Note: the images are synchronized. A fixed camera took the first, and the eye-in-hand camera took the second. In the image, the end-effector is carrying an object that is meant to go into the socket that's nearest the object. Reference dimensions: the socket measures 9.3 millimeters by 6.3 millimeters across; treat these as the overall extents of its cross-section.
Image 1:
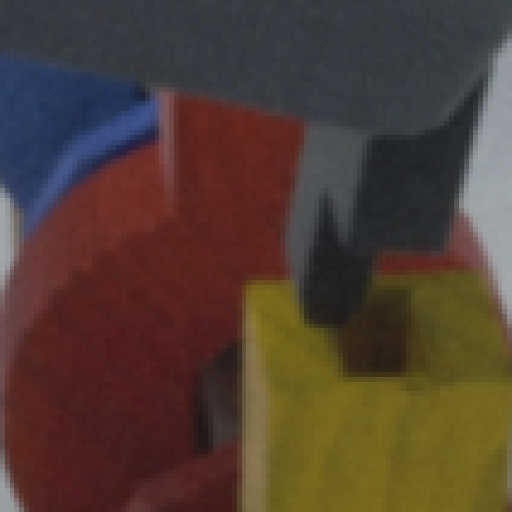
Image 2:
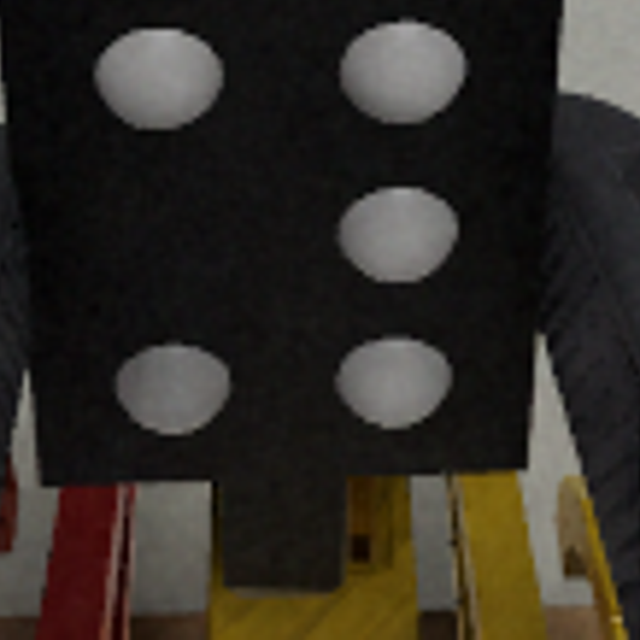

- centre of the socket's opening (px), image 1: (379, 330)
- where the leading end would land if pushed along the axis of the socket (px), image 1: (317, 318)
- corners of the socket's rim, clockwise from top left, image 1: (321, 292), (415, 287), (440, 368), (342, 375)
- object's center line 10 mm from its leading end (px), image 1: (342, 191)

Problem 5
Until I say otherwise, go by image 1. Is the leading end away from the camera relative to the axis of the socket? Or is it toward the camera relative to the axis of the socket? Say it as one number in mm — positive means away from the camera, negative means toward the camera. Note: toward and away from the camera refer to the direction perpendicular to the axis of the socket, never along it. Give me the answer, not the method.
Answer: +1

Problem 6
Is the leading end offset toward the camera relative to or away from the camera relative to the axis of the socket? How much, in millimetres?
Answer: 1 mm away
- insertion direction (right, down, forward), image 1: [-0.01, 0.83, 0.56]
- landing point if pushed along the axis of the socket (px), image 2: (284, 579)

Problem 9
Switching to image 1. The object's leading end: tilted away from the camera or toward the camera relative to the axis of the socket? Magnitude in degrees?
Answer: 1 degree toward
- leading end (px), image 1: (318, 304)
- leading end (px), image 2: (284, 570)
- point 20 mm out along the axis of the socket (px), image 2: (308, 345)
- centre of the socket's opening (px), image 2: (310, 498)

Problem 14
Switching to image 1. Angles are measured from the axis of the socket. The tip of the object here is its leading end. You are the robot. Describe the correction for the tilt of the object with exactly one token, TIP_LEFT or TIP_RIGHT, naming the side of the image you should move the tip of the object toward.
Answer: TIP_RIGHT
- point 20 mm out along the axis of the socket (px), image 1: (392, 95)

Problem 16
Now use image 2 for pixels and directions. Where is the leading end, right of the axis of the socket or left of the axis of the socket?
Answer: left

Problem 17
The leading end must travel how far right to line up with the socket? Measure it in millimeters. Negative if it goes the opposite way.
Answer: +2
